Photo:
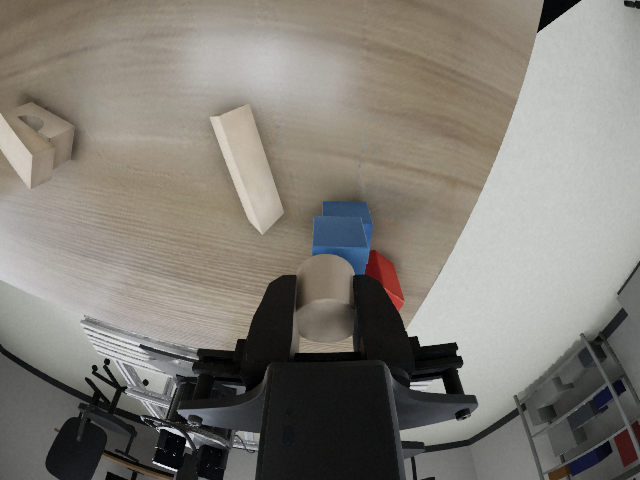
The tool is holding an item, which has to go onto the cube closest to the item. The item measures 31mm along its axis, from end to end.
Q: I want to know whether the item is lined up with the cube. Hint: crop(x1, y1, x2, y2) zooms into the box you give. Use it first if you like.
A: crop(260, 180, 420, 340)
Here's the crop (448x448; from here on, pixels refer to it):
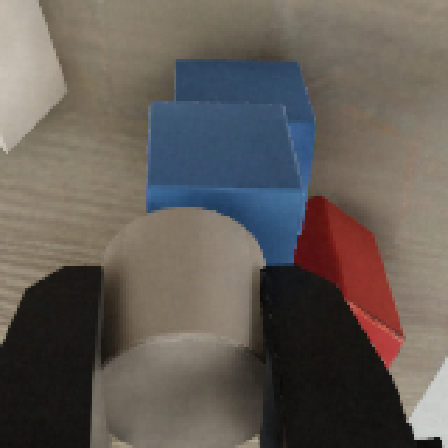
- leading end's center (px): (183, 270)
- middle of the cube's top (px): (220, 253)
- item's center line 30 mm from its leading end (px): (185, 399)
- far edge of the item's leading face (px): (187, 328)
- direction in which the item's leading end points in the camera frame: [0.00, -0.55, 0.84]
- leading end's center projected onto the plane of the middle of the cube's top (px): (183, 261)
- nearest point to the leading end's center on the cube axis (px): (221, 262)

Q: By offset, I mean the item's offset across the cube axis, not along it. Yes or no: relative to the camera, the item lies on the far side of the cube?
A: Yes

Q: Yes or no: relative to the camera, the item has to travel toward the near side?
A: Yes
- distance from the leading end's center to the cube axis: 7.0 mm
